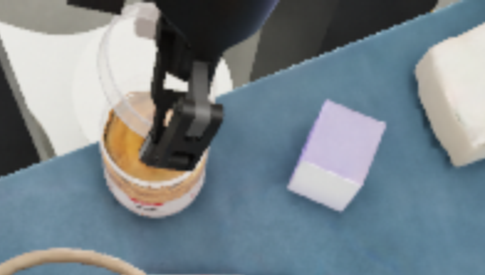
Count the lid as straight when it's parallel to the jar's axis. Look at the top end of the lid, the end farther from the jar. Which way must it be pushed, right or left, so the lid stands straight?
Left
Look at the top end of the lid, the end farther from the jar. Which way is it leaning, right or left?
Right
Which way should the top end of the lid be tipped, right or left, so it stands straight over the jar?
It should be tipped left.
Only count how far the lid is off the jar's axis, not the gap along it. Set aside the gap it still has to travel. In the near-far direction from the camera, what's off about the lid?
It's too far from the camera.
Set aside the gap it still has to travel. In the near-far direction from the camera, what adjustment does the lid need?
Move it nearer the camera.
